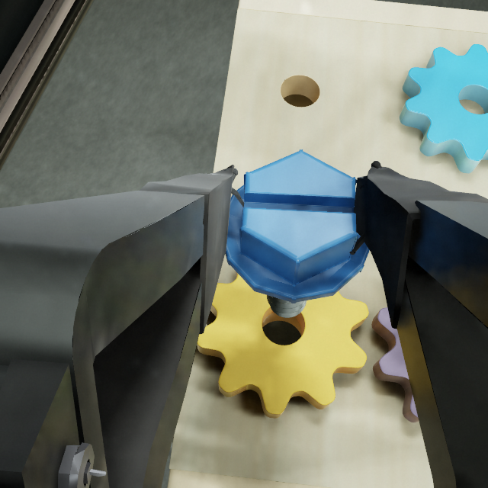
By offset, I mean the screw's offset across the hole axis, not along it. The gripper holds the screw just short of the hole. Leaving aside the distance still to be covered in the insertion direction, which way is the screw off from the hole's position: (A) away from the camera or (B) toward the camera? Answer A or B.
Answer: A
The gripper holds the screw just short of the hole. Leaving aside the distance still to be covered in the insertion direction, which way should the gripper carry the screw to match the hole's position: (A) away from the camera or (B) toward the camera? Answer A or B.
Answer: B
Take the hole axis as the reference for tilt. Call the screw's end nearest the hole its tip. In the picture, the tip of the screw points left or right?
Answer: right
